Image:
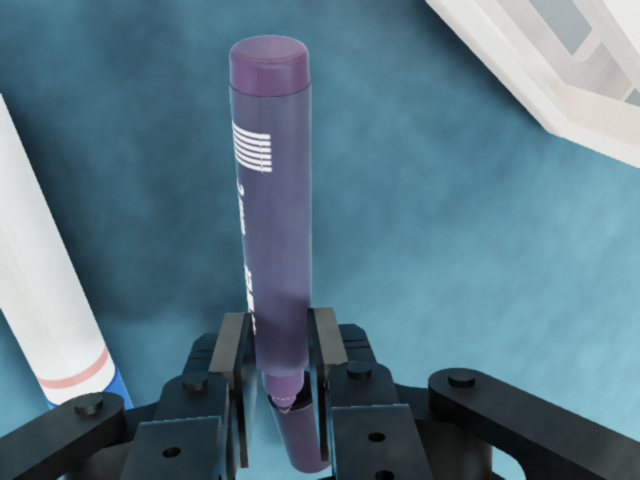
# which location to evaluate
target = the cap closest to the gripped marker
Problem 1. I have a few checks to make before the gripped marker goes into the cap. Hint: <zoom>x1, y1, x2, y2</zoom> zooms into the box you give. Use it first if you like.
<zoom>220, 320, 370, 470</zoom>
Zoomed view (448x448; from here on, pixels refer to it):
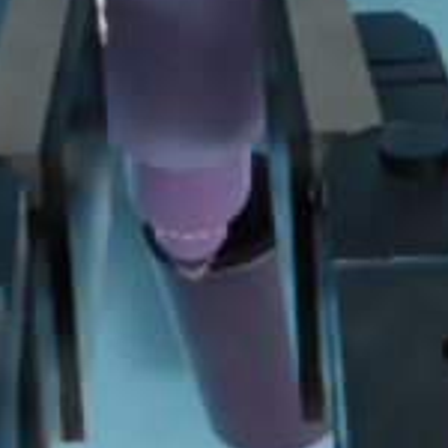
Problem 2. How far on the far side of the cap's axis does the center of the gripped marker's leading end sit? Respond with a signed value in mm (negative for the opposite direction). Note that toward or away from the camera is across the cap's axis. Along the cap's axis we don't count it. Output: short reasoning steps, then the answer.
Leading end at [193, 273], cap at [221, 208]
Gap along the axis ≈ 0.8 mm
Pushed straight in, it lands at [194, 278]
Its miss has a component of 58.3 px closer to the camera
Scale that way ≈ 7.01 px/mm
Offset = 58.3 / 7.01 = 8.3 mm
Answer: -8.3
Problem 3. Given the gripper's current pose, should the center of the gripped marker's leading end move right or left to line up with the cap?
right
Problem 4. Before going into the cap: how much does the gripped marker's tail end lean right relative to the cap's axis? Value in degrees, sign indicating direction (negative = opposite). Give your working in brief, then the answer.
Leading end at [193, 273]
30 mm back along its center line: [184, 69]
If it were straight, that would be at [124, 57]
The difference has a component of 53.6 px right
At about 10.79 px/mm, that's 53.6 / 10.79 = 5.0 mm
Its tail end leans asin(5.0 / 30) = 10° that way, so its leading end points left
Answer: 10
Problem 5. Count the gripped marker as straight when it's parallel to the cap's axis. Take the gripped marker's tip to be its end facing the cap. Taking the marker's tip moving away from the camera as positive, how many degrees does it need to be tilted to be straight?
-7°
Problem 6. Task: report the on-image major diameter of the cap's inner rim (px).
117
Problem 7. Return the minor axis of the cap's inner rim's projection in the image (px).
84
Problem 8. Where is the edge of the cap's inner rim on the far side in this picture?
[208, 168]
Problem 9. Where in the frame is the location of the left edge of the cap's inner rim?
[165, 227]
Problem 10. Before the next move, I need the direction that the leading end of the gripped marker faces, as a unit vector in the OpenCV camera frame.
[-0.01, 0.80, 0.60]
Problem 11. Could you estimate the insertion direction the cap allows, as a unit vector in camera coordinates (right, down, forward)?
[0.18, 0.82, 0.53]
